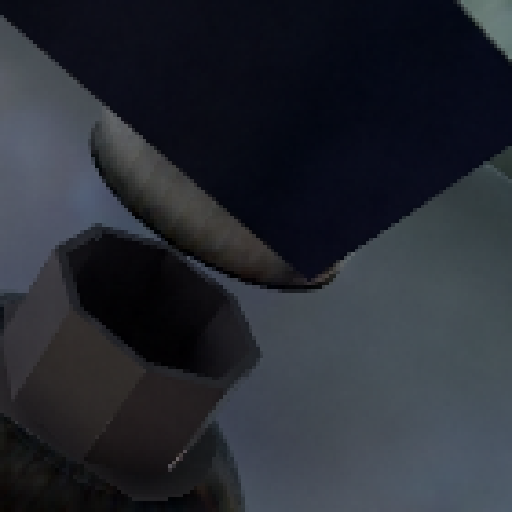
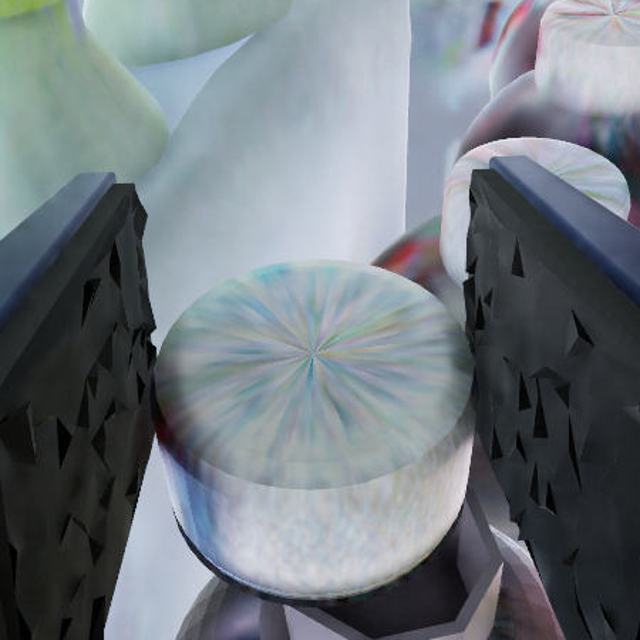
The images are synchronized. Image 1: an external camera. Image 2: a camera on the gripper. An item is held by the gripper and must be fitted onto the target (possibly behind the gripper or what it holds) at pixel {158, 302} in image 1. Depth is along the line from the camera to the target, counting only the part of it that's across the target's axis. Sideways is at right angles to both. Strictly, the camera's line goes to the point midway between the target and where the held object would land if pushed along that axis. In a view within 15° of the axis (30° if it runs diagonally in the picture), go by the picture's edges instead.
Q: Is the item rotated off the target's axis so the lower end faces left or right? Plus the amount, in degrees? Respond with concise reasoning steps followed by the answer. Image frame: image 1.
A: Lower end at (216, 194)
10 mm back along its center line: (261, 124)
If it were straight, that would be at (263, 125)
The difference has a component of 1.8 px left
At about 9.25 px/mm, that's 1.8 / 9.25 = 0.2 mm
Its top leans asin(0.2 / 10) = 1° that way, so its lower end points right
Answer: right, 1°
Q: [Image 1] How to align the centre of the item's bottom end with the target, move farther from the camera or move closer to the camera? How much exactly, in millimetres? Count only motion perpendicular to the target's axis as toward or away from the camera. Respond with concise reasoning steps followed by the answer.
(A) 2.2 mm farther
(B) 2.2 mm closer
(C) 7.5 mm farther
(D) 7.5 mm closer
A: Image 1: lower end at (216, 194), target at (158, 302)
Image 2: lower end at (318, 472), target at (386, 544)
Let g be the gap along the axis, d the offset away from image 1's camera, and s the offset to the right in image 1
s ≈ -1.4 mm
In image 1 it looks 13.8 mm out along the axis: 0.86 g + 0.51 d = 13.8
In image 2 it looks -7.6 mm across the axis (right is positive): -0.95 d + 0.31 s = -7.6
Solving: g = 11.6 mm, d = 7.5 mm
Answer: D
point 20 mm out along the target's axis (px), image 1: (251, 166)
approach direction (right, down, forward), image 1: [-0.41, 0.74, 0.53]
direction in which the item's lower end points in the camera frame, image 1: [-0.39, 0.75, 0.53]
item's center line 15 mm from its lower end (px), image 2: (312, 377)
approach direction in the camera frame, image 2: [0.04, 0.76, 0.65]
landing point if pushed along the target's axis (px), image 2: (321, 535)
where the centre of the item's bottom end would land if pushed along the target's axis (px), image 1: (166, 268)
